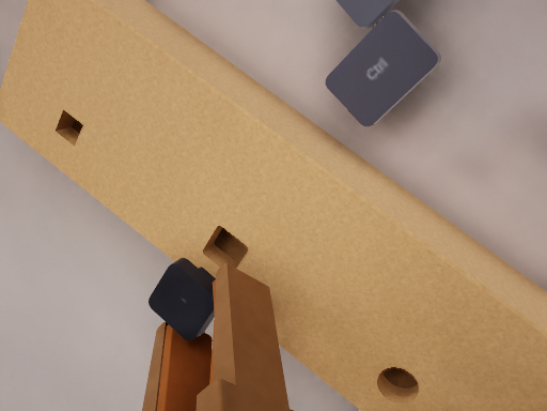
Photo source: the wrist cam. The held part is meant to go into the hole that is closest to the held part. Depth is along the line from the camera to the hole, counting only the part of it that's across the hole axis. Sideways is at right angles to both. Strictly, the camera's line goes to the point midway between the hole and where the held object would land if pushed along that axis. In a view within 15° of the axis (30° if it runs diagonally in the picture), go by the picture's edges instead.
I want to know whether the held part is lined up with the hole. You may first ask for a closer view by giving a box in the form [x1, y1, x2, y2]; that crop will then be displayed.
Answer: [150, 190, 310, 350]
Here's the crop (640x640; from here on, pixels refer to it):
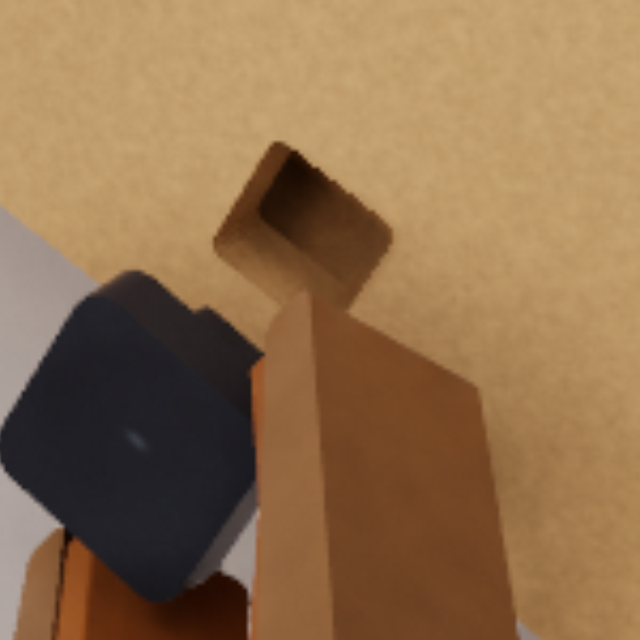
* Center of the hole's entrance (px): [301, 240]
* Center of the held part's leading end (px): [221, 390]
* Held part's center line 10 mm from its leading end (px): [140, 441]
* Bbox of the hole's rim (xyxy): [207, 135, 399, 342]
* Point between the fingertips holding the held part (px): [246, 480]
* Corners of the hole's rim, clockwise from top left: [275, 135], [399, 232], [326, 342], [207, 248]
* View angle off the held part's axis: 36°
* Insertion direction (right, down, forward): [0.37, -0.29, 0.88]
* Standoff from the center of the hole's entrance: 11.5 mm
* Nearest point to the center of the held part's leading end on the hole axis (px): [222, 305]
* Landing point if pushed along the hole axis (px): [299, 320]
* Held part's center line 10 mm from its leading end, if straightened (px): [144, 459]
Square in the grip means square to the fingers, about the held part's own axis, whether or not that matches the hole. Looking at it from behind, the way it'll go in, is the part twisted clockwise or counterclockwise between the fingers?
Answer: counterclockwise
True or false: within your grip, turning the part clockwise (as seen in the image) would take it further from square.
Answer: False
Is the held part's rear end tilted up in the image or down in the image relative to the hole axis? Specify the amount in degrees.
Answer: Up, 6°
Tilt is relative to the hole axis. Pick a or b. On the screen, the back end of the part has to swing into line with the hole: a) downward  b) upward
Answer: a
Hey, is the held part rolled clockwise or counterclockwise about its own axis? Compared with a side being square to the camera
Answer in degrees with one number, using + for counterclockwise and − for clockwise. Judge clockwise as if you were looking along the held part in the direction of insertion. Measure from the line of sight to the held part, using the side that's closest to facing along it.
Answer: 21
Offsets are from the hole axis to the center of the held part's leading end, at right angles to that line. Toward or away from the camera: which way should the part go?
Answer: Toward the camera
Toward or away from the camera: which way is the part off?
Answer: Away from the camera
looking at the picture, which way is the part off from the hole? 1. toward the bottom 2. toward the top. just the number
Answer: 1
